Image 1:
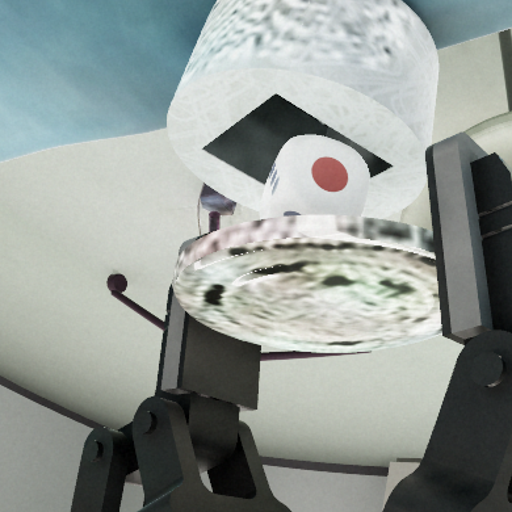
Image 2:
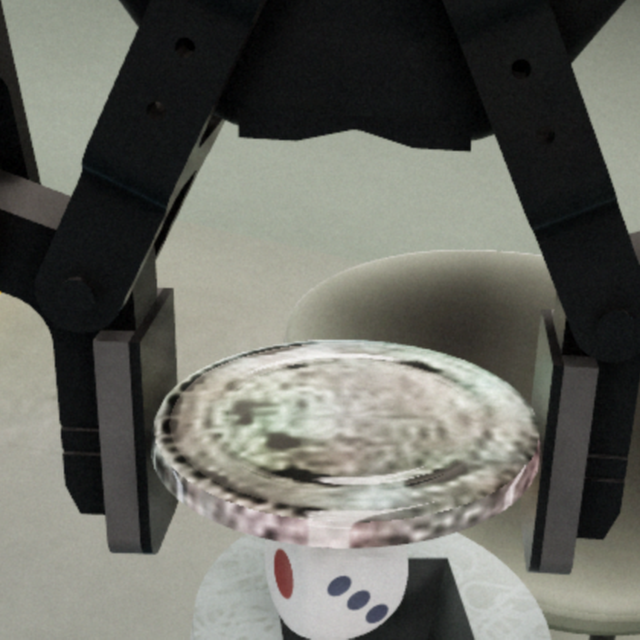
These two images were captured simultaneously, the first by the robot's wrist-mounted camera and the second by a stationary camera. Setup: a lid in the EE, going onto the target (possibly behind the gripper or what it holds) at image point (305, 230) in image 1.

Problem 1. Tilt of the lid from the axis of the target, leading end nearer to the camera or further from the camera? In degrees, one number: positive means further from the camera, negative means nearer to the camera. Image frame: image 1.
1.4

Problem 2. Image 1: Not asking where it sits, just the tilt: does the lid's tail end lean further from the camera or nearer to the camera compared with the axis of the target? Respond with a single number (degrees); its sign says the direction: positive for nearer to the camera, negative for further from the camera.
1.4

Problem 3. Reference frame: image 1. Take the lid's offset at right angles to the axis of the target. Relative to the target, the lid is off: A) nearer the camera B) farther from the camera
B

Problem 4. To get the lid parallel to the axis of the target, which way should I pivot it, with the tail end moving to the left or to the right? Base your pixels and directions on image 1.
Left
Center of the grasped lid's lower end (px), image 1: [328, 289]
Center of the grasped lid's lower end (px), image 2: [349, 438]
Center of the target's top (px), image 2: [343, 519]
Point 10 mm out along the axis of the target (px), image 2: [353, 466]
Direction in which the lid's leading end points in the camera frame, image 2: [-0.06, 0.92, 0.38]
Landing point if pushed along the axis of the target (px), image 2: [340, 484]
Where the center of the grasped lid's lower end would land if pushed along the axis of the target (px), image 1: [336, 249]
